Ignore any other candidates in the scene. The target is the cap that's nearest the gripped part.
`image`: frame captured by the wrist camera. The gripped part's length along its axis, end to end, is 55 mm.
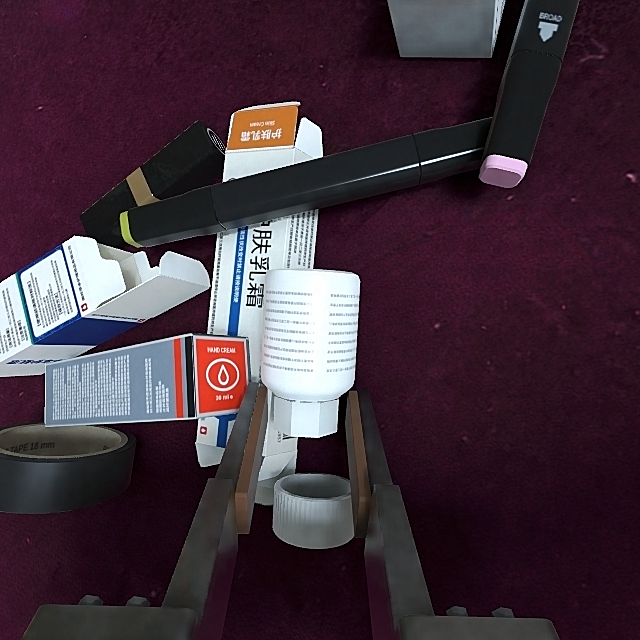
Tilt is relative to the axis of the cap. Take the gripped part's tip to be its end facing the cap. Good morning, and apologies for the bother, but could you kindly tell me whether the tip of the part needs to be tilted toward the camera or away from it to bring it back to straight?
Toward

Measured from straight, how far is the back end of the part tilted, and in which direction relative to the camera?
7°, toward the camera

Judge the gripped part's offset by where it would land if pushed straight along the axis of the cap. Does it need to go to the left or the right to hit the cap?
right

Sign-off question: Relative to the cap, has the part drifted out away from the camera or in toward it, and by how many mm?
Out away from the camera, 2.0 mm
